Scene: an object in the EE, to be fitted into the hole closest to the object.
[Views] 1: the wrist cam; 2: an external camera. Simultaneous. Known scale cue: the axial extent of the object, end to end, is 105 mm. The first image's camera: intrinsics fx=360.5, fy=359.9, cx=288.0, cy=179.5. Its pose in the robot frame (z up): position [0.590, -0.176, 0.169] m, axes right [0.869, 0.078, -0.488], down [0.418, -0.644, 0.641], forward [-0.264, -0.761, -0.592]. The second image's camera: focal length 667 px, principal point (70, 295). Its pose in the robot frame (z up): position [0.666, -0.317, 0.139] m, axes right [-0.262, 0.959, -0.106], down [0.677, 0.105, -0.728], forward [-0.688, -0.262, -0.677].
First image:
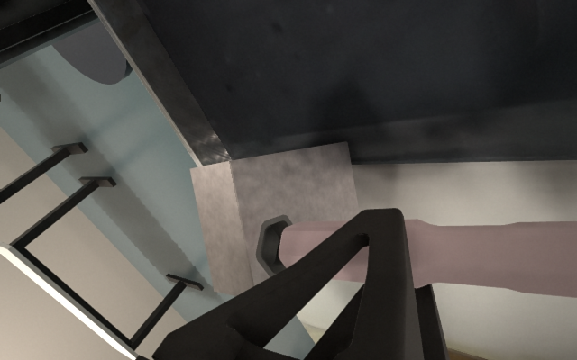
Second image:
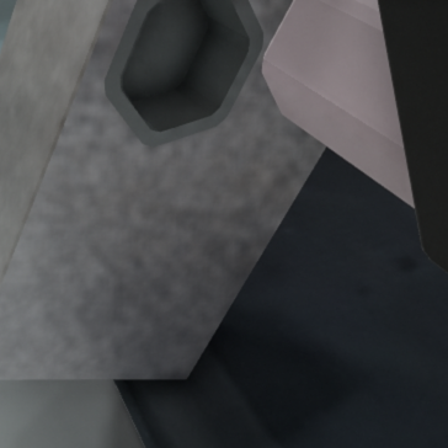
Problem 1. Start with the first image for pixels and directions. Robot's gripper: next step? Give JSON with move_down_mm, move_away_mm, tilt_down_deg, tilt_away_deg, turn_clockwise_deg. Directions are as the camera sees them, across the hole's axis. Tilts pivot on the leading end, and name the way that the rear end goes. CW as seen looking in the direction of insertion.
{"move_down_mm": -0.3, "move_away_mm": 12.7, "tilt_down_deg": 1, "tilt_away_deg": -2, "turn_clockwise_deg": 0}
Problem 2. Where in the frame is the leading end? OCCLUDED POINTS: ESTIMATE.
(294, 248)
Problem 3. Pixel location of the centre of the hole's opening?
(279, 246)
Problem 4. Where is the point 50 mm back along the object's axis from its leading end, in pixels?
(407, 252)
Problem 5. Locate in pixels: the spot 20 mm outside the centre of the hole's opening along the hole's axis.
(310, 248)
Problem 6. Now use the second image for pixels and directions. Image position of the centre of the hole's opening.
(186, 63)
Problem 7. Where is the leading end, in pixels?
(320, 41)
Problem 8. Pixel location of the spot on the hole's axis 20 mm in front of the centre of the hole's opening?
(254, 108)
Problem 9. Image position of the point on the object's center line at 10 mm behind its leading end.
(368, 68)
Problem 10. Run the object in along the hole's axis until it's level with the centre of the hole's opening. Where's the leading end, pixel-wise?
(236, 0)
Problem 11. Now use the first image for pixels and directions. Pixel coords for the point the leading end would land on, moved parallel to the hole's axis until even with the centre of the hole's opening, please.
(260, 246)
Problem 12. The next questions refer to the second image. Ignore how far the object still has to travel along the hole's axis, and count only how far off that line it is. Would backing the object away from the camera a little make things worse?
Yes
